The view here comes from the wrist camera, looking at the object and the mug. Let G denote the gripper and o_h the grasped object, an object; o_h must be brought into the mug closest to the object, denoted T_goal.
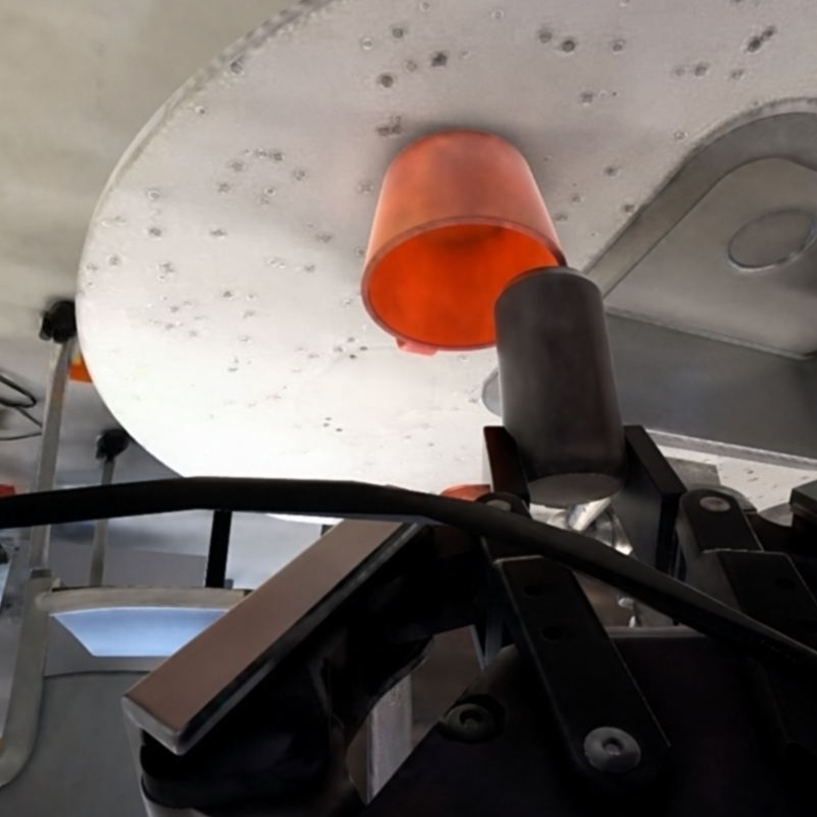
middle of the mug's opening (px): [465, 294]
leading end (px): [545, 293]
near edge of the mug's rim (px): [452, 226]
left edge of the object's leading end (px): [498, 298]
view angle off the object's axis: 56°
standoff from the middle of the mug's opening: 6 mm
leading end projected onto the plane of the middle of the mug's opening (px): [543, 275]
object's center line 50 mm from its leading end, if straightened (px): [570, 466]
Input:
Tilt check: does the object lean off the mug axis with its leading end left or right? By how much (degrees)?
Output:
right, 1°
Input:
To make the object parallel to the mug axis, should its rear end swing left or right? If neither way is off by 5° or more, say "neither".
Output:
neither
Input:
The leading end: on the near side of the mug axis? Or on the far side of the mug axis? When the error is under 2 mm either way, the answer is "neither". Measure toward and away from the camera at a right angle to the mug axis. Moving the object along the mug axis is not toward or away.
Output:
near side
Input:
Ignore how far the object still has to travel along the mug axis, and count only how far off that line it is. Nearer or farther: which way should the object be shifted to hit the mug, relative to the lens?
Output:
Farther
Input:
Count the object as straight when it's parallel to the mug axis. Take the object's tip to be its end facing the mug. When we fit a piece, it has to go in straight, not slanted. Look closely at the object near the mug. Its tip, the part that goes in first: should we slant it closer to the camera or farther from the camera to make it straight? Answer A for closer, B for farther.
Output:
B
